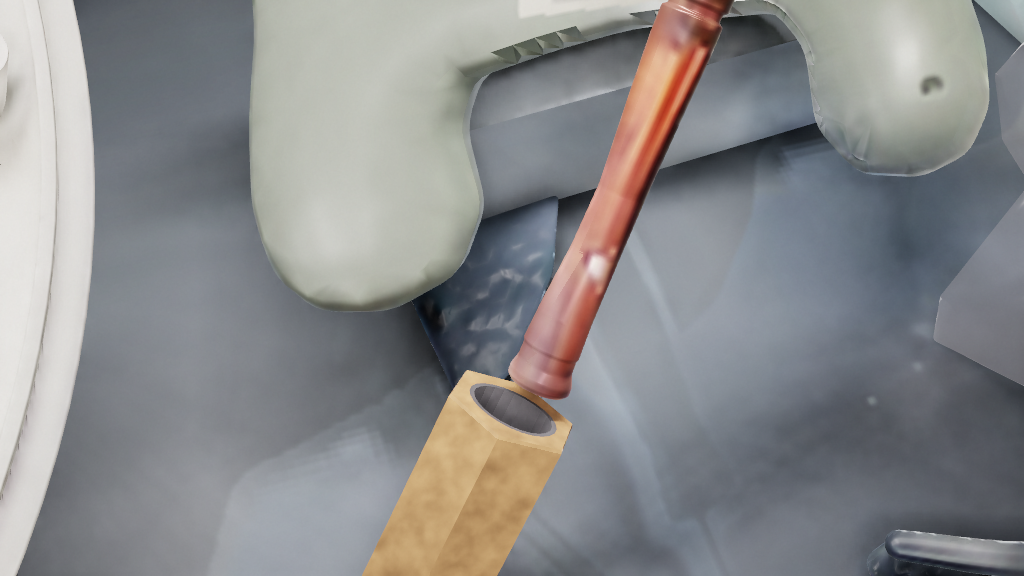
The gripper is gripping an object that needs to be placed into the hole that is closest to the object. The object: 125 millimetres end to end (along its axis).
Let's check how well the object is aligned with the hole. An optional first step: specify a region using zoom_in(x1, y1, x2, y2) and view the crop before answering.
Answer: zoom_in(380, 170, 730, 520)
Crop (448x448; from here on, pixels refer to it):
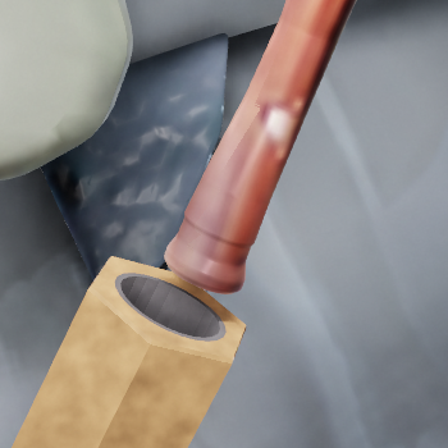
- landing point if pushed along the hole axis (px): (188, 300)
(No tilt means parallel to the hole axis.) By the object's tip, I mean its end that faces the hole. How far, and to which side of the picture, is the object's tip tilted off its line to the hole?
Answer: 4.1° to the right
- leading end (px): (199, 279)
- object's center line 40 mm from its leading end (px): (309, 16)
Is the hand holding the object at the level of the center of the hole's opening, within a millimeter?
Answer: no
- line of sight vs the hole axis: 66.0 degrees
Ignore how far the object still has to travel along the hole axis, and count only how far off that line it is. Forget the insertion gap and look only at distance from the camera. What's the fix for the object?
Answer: Move it toward the camera.
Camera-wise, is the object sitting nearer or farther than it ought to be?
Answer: farther
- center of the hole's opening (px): (170, 306)
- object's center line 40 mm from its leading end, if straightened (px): (329, 25)
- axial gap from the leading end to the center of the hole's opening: 3.6 mm
